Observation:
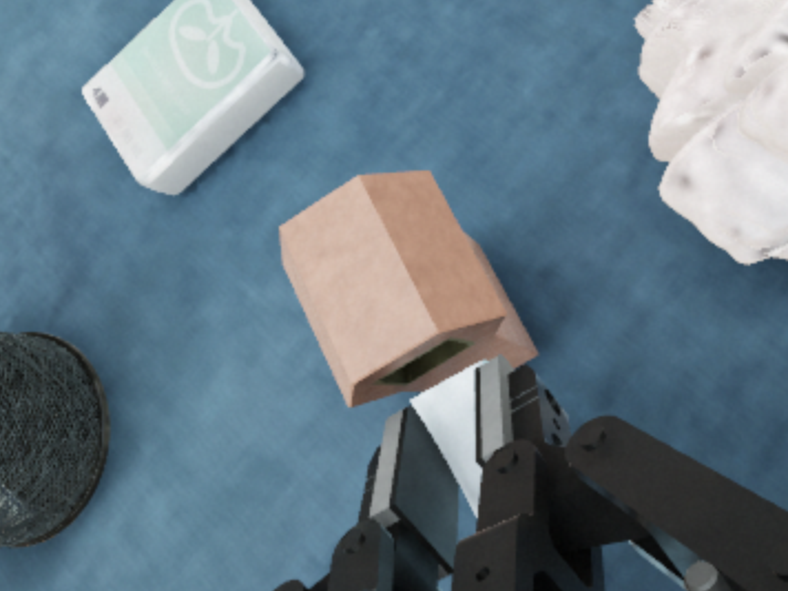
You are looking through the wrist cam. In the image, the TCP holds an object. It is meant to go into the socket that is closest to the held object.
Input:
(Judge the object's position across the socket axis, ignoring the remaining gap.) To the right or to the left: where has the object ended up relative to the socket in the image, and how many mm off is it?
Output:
To the right, 4.0 mm
